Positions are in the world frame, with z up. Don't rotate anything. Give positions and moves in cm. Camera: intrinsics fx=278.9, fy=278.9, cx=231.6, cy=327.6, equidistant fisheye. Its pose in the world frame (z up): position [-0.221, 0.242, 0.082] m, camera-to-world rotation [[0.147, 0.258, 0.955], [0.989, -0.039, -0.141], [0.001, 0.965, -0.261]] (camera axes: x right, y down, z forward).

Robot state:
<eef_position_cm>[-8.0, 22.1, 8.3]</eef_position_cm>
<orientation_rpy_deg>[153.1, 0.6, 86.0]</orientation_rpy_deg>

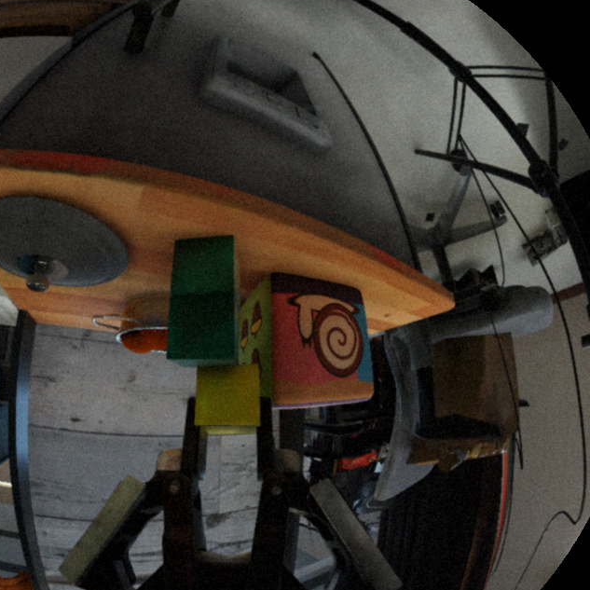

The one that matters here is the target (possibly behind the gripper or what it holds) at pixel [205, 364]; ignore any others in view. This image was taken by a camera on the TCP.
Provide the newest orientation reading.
[153.1, 0.6, 86.0]
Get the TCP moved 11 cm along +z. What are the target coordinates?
[-8.0, 22.1, 19.3]
